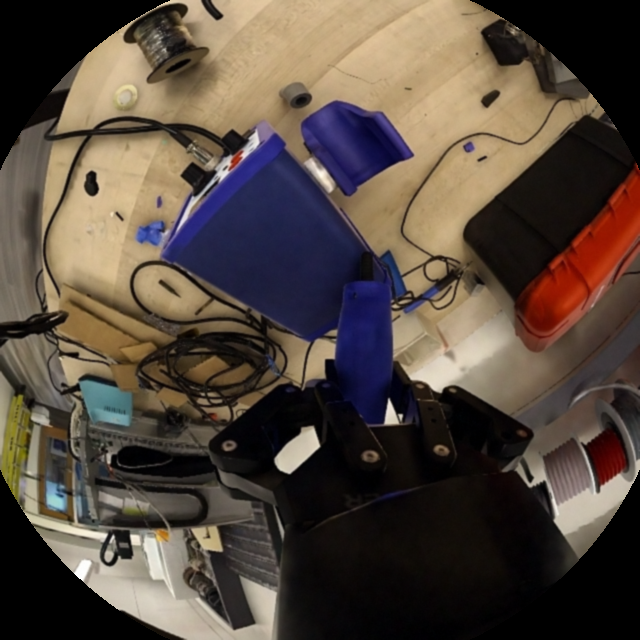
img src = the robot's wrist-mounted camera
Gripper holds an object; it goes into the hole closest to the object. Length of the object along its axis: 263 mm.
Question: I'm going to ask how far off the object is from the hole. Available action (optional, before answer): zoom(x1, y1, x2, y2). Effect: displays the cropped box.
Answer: zoom(170, 40, 460, 330)
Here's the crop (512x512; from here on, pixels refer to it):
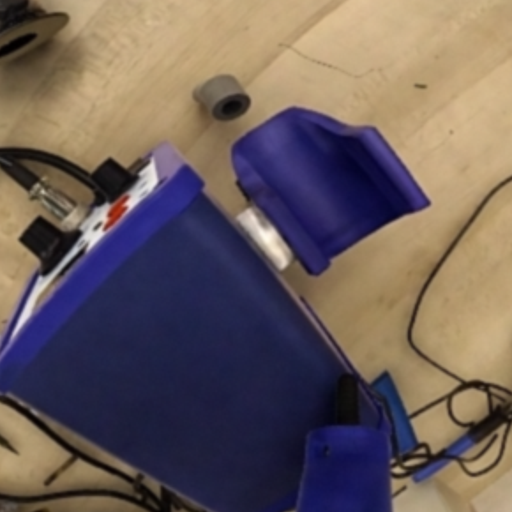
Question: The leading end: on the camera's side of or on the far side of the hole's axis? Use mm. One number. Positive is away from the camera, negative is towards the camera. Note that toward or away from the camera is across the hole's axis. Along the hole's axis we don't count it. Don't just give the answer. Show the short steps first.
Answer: Leading end at [347, 375], hole at [231, 107]
Gap along the axis ≈ 133.1 mm
Pushed straight in, it lands at [218, 120]
Its miss has a component of 5.8 px away from the camera
Scale that way ≈ 1.32 px/mm
Offset = 5.8 / 1.32 = 4.4 mm
=> 4.4
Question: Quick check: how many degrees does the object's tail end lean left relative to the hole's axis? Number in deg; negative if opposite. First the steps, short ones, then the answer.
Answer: Leading end at [347, 375]
30 mm back along its center line: [346, 451]
If it were straight, that would be at [377, 447]
The difference has a component of 28.7 px left
At about 2.62 px/mm, that's 28.7 / 2.62 = 11.0 mm
Its tail end leans asin(11.0 / 30) = 22° that way, so its leading end points right
=> 22
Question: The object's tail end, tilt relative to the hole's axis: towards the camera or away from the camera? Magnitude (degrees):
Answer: Towards, 21°
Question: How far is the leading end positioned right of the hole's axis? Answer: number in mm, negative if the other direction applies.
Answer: -8.4
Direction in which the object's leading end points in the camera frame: [0.06, -0.99, 0.08]
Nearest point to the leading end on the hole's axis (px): [367, 366]
